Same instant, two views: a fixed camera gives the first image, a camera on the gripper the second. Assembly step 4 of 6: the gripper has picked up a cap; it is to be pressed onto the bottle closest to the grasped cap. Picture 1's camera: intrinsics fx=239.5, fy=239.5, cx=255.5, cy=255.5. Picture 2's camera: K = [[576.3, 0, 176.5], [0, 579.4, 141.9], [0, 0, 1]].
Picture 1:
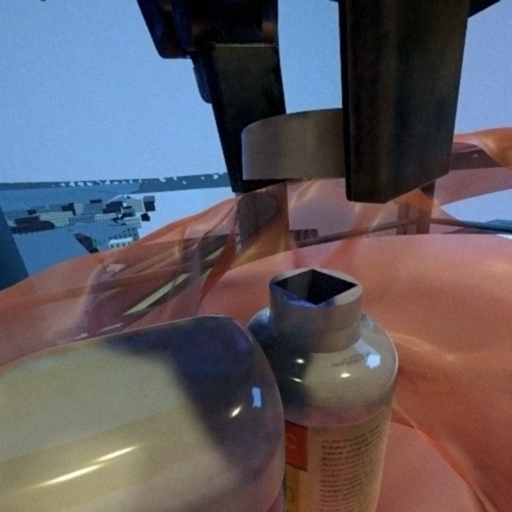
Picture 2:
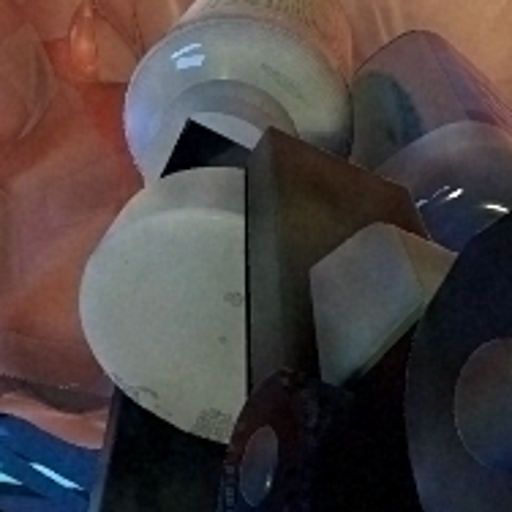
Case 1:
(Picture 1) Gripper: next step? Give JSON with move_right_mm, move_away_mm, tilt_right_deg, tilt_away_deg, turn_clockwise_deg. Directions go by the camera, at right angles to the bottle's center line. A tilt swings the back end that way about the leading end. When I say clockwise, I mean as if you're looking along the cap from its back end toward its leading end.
{"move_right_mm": -1.0, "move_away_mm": 10.7, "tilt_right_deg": -2, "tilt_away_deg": -1, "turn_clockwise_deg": 0}
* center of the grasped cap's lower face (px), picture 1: (318, 177)
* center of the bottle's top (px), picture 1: (313, 284)
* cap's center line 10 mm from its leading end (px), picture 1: (321, 135)
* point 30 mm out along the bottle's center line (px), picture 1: (314, 195)
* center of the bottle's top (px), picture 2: (213, 180)
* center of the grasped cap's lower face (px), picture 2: (231, 286)
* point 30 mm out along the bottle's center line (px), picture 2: (177, 275)
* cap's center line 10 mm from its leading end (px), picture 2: (217, 334)
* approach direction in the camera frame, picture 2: [0.26, -0.45, 0.85]
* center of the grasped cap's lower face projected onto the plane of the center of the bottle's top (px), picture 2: (262, 168)
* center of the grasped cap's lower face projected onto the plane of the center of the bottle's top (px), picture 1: (316, 298)

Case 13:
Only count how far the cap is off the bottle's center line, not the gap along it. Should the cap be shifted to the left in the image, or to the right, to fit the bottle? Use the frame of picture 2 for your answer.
It should be shifted to the left.

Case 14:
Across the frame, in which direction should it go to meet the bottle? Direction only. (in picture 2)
left
